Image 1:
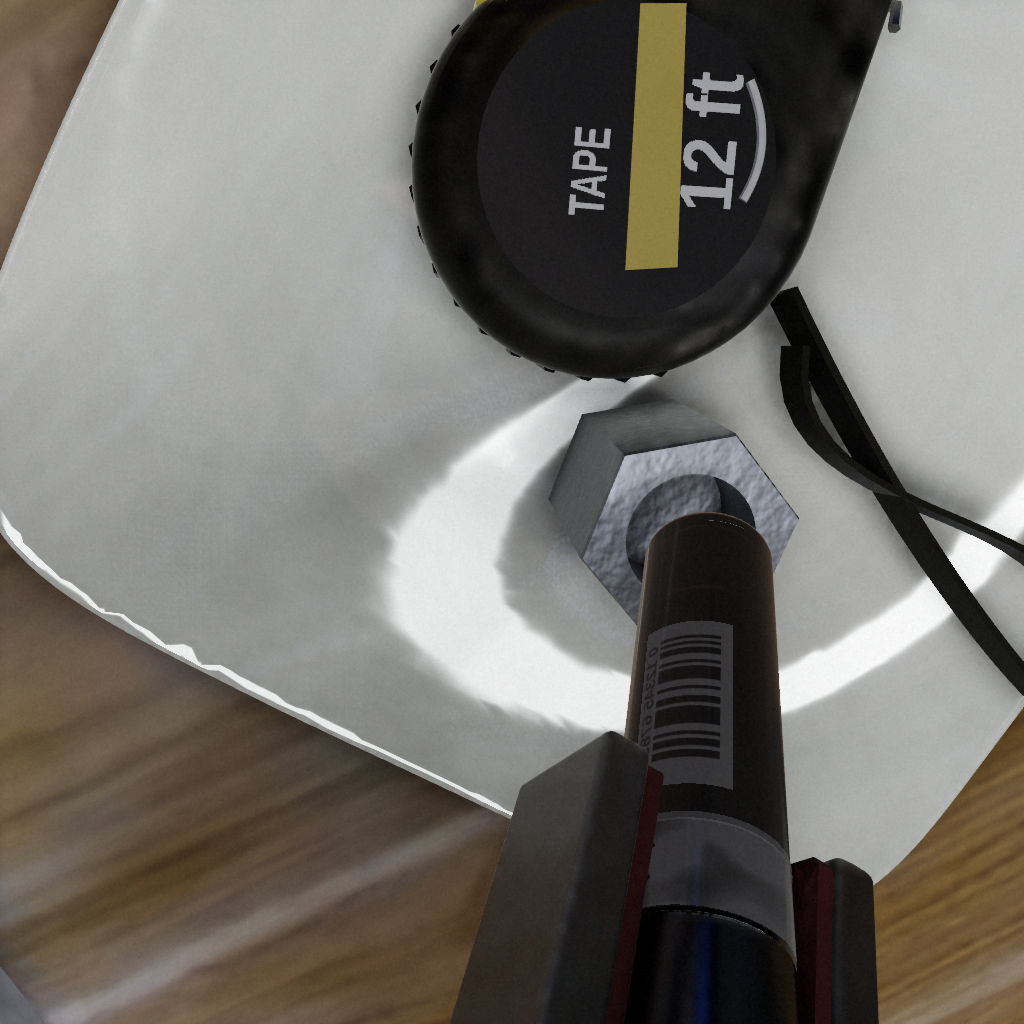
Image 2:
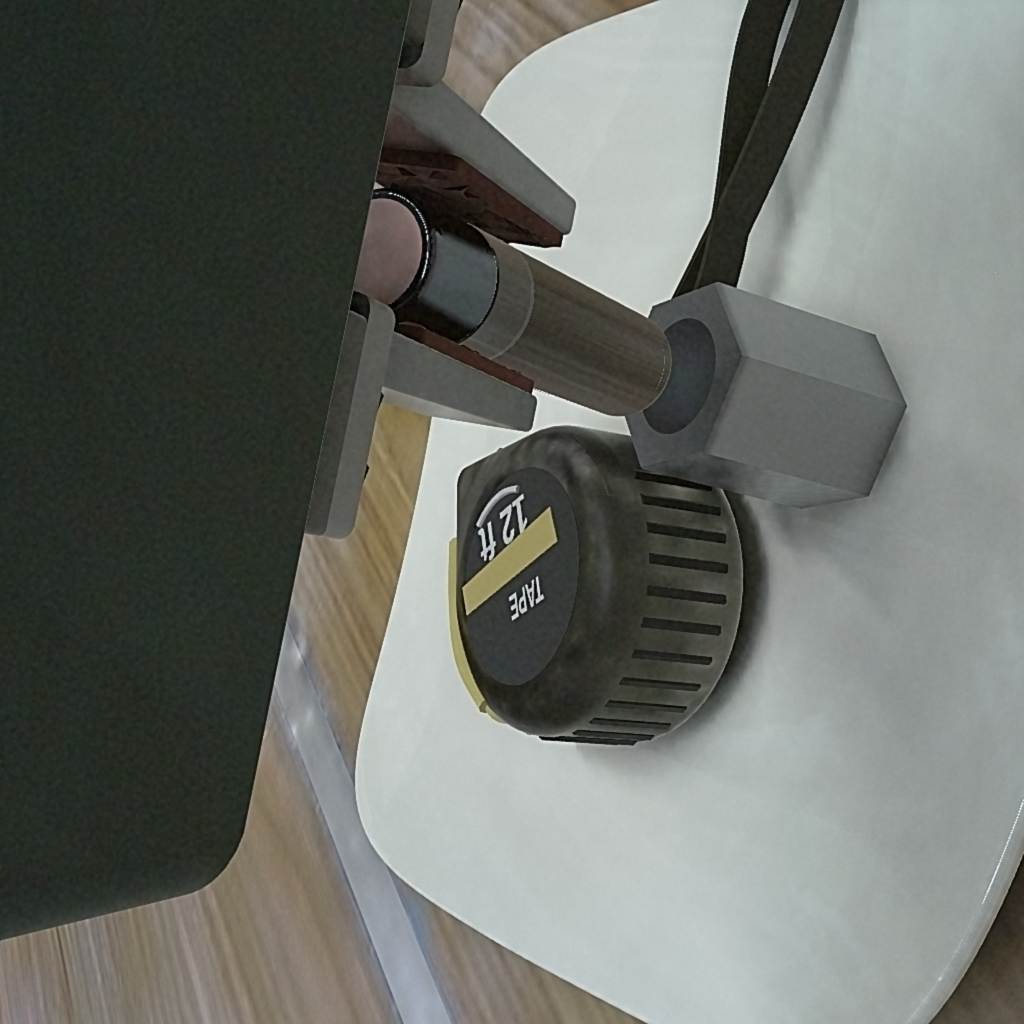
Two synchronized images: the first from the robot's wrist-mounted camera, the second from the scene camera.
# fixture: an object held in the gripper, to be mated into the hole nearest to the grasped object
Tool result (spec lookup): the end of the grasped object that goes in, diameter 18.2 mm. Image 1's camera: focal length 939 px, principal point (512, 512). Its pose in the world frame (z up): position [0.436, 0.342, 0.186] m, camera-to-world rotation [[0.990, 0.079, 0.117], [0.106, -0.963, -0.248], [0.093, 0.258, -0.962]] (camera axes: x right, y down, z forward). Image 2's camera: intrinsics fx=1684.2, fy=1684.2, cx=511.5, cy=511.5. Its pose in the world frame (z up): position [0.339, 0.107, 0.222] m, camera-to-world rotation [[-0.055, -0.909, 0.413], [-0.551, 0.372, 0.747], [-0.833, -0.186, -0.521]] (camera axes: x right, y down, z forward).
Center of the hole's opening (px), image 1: (691, 538)
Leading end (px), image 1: (707, 557)
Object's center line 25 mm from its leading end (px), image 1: (704, 686)
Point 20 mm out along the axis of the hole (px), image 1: (731, 580)
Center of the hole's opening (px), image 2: (677, 376)
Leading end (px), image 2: (626, 366)
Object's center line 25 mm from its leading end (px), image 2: (558, 336)
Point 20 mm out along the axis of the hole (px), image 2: (585, 349)
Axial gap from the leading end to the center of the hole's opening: 11.0 mm
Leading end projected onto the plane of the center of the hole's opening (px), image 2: (676, 380)
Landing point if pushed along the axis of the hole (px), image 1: (687, 536)
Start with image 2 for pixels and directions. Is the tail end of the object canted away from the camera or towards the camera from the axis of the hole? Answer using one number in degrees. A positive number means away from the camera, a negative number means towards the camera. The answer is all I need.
-28
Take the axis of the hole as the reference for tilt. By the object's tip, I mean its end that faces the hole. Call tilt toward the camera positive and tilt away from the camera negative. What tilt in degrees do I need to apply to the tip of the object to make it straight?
+28°
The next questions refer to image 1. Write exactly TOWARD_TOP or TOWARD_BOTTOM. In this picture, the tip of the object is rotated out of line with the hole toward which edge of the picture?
TOWARD_TOP
